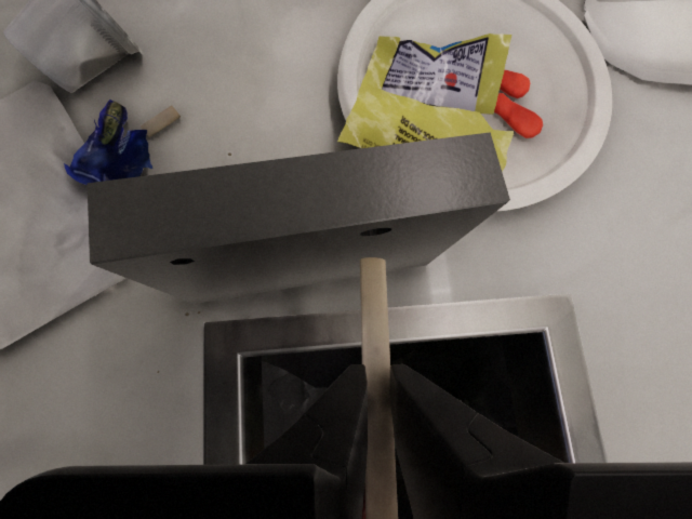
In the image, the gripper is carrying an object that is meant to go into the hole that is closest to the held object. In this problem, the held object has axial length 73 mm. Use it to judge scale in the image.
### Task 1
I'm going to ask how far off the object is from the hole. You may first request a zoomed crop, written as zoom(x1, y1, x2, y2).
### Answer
zoom(260, 180, 450, 370)
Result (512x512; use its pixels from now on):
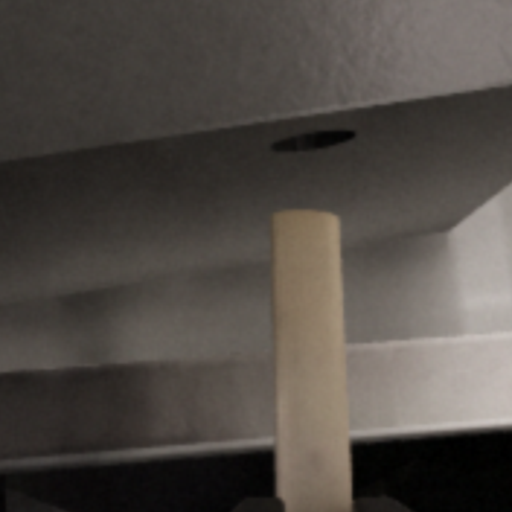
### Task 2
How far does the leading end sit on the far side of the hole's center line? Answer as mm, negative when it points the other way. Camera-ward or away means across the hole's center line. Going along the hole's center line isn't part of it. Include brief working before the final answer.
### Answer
Leading end at x=304, y=217, hole at x=313, y=141
Gap along the axis ≈ 8.0 mm
Pushed straight in, it lands at x=291, y=154
Its miss has a component of 8.4 px away from the camera
Scale that way ≈ 2.25 px/mm
Offset = 8.4 / 2.25 = 3.7 mm
So: 3.7
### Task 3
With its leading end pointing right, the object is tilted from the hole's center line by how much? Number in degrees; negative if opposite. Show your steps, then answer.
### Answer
Leading end at x=304, y=217
30 mm back along its center line: x=313, y=475
If it were straight, that would be at x=355, y=472
The difference has a component of 40.6 px left
At about 9.03 px/mm, that's 40.6 / 9.03 = 4.5 mm
Its rear end leans asin(4.5 / 30) = 9° that way, so its leading end points right
So: 9
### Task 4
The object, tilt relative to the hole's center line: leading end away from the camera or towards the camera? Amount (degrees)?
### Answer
away, 10 degrees
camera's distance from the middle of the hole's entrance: 12.0 cm
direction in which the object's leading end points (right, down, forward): [-0.01, -0.93, 0.36]
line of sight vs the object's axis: 69 degrees
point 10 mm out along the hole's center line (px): x=330, y=223
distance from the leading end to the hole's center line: 4.7 mm
